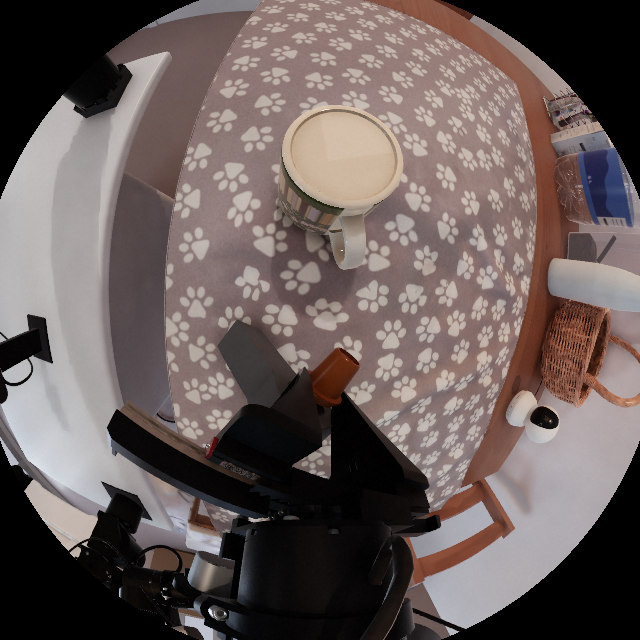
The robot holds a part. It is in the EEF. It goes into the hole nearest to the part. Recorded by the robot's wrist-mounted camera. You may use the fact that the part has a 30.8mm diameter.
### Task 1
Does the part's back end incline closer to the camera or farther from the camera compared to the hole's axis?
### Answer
closer
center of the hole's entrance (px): [306, 397]
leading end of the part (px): [317, 393]
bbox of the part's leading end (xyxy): [300, 379, 333, 408]
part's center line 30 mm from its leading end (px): [346, 359]
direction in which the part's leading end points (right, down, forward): [-0.61, 0.78, 0.16]
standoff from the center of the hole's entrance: 8.5 mm
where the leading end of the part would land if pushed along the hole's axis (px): [308, 402]
